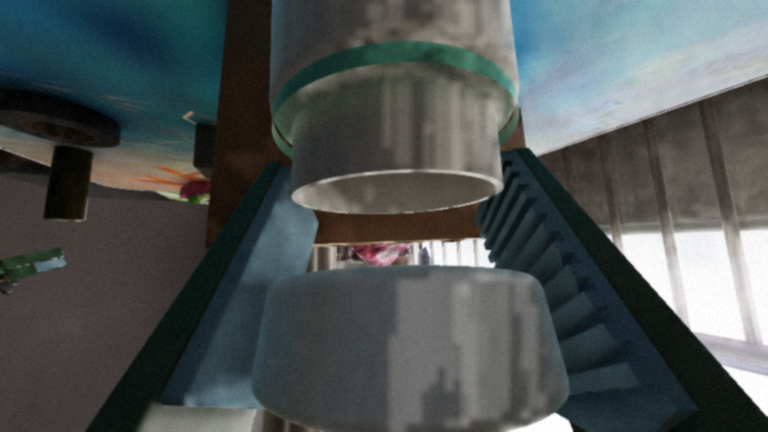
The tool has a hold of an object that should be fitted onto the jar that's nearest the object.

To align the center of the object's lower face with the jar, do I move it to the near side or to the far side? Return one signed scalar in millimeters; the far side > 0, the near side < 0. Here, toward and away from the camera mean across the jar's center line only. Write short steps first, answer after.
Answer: Leading end at (399, 285), jar at (395, 201)
Gap along the axis ≈ 18.5 mm
Pushed straight on, it lands at (396, 201)
Its miss has a component of 0.2 px to the far side
Scale that way ≈ 0.83 px/mm
Offset = 0.2 / 0.83 = 0.2 mm
=> -0.2

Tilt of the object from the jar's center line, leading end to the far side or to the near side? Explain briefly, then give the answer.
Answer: If it were straight, the object would be seen about 101° from end-on
It's seen about 84° from end-on
Its back end leans 101 - 84 = 17° to the near side, so its leading end points to the far side
=> far side

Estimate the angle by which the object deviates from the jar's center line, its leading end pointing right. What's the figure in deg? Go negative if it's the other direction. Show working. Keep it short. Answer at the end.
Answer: Leading end at (399, 285)
10 mm back along its center line: (401, 338)
If it were straight, that would be at (401, 335)
The difference has a component of 0.3 px left
At about 4.93 px/mm, that's 0.3 / 4.93 = 0.1 mm
Its back end leans asin(0.1 / 10) = 1° that way, so its leading end points right
=> 1

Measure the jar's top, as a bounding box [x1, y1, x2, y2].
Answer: [290, 169, 503, 214]

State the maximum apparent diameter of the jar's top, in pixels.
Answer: 214 px

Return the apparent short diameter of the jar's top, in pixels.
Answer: 44 px

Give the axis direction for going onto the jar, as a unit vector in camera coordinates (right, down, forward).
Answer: [-0.04, -0.99, 0.12]

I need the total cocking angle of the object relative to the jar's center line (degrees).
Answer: 16 degrees
